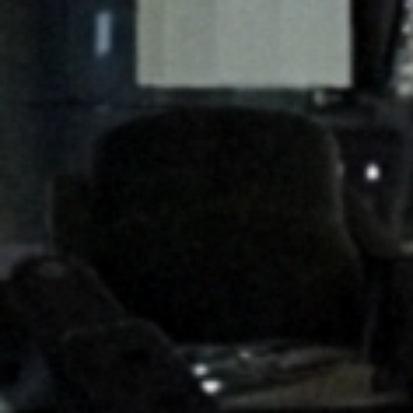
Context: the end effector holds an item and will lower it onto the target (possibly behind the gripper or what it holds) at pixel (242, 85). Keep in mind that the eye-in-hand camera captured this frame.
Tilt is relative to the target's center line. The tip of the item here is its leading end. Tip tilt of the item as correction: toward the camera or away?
As correction, the tip should be tilted 24° toward the camera.

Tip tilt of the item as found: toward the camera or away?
As found, the tip is tilted 24° away from the camera.

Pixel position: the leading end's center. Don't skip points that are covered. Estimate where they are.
(213, 155)

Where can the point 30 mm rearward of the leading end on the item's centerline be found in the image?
(219, 314)

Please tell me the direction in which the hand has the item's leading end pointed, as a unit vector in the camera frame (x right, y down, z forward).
[0.02, -0.90, 0.44]

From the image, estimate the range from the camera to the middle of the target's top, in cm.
16.4 cm

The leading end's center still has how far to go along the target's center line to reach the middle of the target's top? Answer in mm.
13 mm

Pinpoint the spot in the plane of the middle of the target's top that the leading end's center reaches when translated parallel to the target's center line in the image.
(214, 83)

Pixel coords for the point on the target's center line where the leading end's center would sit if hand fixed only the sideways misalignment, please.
(241, 154)

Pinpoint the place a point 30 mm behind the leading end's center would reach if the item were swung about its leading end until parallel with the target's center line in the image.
(207, 313)

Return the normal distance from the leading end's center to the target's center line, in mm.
8 mm
